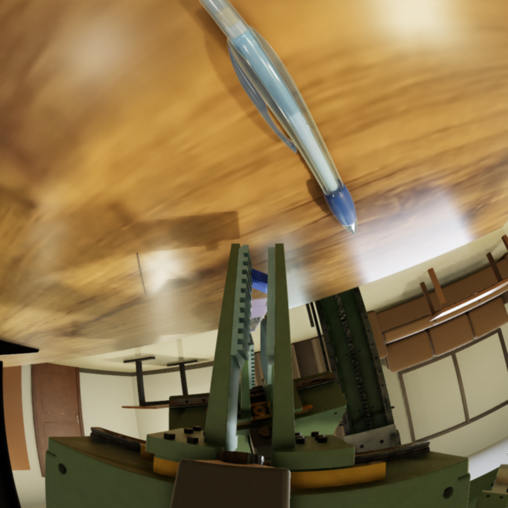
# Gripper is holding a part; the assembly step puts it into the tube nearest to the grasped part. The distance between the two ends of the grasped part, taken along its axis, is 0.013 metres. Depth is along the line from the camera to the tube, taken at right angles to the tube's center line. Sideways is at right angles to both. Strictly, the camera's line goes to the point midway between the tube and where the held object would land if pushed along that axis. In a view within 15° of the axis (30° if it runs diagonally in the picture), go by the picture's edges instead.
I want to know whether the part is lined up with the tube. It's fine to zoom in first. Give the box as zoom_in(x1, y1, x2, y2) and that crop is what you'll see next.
zoom_in(210, 240, 310, 340)
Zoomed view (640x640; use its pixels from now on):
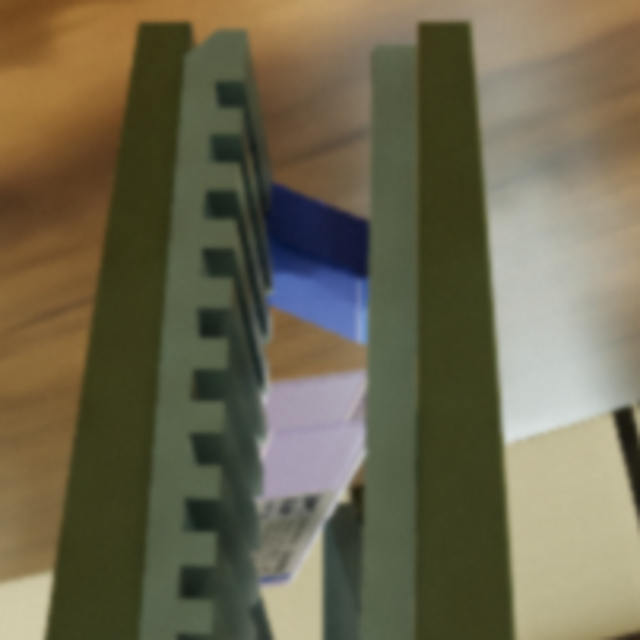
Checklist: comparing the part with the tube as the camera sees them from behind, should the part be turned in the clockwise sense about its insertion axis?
No
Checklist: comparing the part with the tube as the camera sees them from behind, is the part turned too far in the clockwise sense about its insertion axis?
Yes
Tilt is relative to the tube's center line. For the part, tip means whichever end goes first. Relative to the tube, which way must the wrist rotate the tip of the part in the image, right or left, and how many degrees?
Left, 12 degrees
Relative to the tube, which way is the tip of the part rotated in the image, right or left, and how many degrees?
Right, 12 degrees
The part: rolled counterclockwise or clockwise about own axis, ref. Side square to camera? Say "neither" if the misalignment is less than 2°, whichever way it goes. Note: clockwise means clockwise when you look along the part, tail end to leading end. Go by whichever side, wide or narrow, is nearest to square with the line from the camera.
clockwise
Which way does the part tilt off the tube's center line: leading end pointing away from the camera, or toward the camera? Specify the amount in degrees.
toward, 4°
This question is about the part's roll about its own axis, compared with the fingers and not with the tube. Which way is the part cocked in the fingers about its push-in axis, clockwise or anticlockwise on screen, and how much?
clockwise, 25°
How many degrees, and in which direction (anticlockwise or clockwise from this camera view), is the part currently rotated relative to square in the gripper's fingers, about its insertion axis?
25°, clockwise
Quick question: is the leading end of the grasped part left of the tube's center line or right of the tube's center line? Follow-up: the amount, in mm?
left, 2.4 mm
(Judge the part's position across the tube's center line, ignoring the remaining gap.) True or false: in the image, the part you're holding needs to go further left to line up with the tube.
False
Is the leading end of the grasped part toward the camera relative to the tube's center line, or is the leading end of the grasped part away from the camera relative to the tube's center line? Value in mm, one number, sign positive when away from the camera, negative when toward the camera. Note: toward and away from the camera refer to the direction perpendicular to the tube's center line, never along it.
5.2
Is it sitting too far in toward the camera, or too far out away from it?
Too far out away from it
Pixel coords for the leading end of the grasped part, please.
(325, 309)
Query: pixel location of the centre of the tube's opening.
(320, 402)
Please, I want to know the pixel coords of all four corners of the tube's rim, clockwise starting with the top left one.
(260, 388), (372, 373), (380, 416), (268, 431)
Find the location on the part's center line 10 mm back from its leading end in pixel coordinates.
(317, 245)
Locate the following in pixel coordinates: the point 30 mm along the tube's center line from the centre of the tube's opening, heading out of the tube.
(376, 266)
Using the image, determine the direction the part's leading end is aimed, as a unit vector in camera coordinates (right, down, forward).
[0.08, 0.58, 0.81]
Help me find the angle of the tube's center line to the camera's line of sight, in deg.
19°
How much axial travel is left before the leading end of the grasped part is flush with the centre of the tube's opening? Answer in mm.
6.7 mm
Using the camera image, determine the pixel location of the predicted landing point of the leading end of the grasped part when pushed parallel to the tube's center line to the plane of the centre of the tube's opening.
(315, 337)
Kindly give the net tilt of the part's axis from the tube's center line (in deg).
13°
